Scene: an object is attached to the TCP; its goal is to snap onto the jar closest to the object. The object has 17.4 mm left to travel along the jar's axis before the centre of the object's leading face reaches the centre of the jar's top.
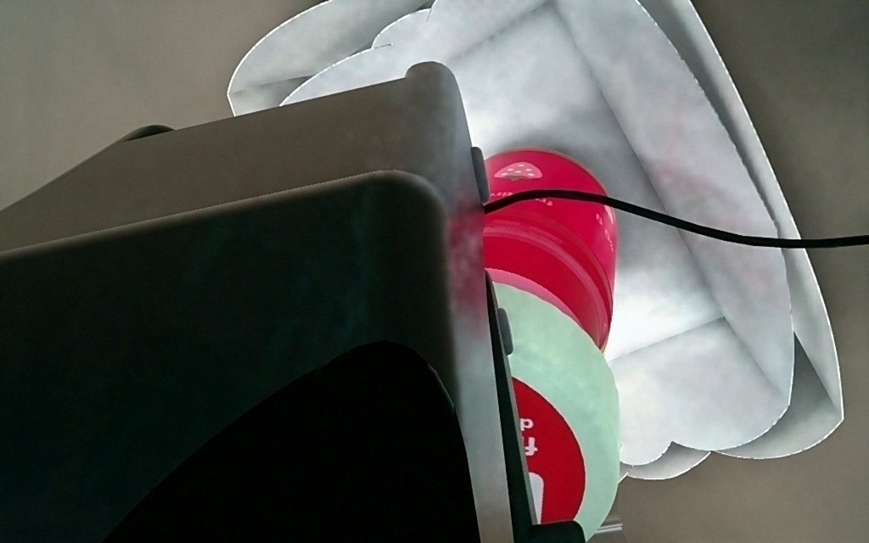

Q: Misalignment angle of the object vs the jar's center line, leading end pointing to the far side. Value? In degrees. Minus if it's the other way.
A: 0
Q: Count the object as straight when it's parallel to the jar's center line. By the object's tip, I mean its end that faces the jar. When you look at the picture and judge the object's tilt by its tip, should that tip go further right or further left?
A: The tip should go further right.
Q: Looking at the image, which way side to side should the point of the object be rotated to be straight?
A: Right
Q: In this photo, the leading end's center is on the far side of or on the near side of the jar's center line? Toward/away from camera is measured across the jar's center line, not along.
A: near side
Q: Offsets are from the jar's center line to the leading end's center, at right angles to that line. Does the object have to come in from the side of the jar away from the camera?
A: No
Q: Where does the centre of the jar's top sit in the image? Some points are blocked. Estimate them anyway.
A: (483, 366)
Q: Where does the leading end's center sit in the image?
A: (472, 404)
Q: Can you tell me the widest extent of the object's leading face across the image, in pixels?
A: 289 px
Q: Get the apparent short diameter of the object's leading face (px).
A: 230 px
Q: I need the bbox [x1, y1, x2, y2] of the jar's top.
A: [379, 267, 595, 454]
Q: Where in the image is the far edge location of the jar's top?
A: (455, 447)
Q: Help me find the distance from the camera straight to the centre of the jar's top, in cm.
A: 15.9 cm
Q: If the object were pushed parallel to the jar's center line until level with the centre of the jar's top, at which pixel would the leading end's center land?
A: (488, 357)
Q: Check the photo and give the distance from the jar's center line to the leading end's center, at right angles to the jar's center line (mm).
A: 2.7 mm
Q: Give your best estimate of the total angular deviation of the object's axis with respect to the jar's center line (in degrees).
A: 2°
